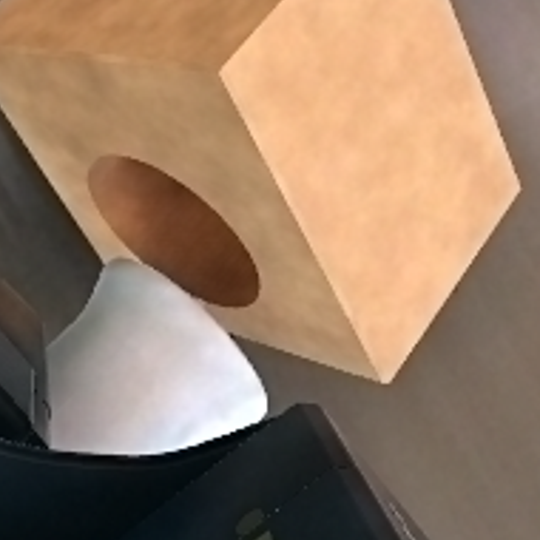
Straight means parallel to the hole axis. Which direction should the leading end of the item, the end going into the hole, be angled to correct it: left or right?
left
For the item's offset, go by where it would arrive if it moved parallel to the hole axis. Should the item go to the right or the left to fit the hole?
It should go to the left.
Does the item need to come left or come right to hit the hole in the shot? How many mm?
Left, 10.6 mm
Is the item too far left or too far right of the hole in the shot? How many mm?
Right, 10.6 mm
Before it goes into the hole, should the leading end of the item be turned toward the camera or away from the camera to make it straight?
away
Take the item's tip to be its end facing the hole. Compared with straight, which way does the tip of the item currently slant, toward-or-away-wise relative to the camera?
Toward the camera
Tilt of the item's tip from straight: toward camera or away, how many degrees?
Toward, 4°
